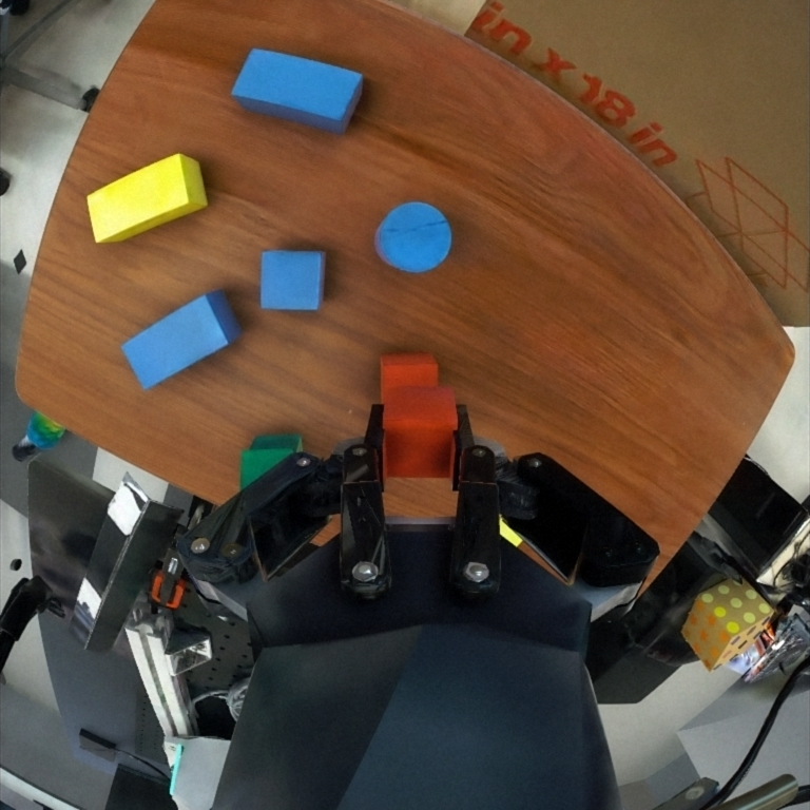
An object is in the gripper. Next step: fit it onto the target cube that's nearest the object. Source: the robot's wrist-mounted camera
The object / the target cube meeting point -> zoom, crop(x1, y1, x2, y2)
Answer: crop(330, 310, 480, 460)
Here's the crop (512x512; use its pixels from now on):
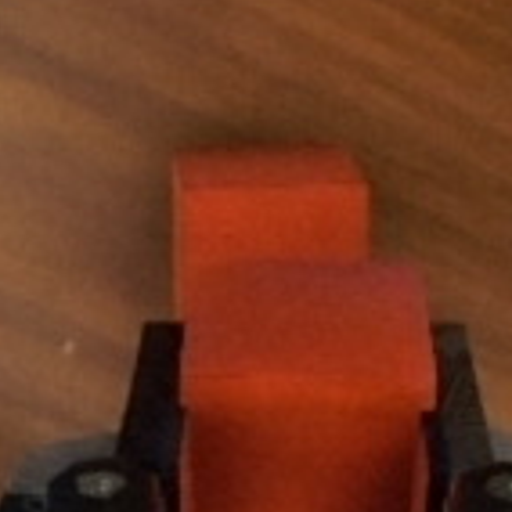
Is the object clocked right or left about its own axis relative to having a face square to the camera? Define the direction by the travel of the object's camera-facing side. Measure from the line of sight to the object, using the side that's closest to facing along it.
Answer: Right
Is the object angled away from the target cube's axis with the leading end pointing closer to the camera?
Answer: Yes
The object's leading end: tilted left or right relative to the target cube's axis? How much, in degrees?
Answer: 10° right
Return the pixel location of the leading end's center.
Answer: [304, 352]
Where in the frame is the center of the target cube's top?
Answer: [276, 279]
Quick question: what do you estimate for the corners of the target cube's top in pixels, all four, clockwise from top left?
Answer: [180, 188], [371, 183], [366, 365], [183, 373]
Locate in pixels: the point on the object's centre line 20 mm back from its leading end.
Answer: [304, 436]
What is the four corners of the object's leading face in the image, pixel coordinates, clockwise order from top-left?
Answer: [194, 256], [418, 260], [405, 442], [197, 438]
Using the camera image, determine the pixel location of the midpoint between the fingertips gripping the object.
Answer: [303, 386]
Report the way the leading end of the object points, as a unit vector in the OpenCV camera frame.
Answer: [0.02, -0.49, 0.87]
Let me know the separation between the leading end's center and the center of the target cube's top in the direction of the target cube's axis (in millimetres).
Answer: 28.1
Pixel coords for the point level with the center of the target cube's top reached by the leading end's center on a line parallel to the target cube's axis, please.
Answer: [278, 283]
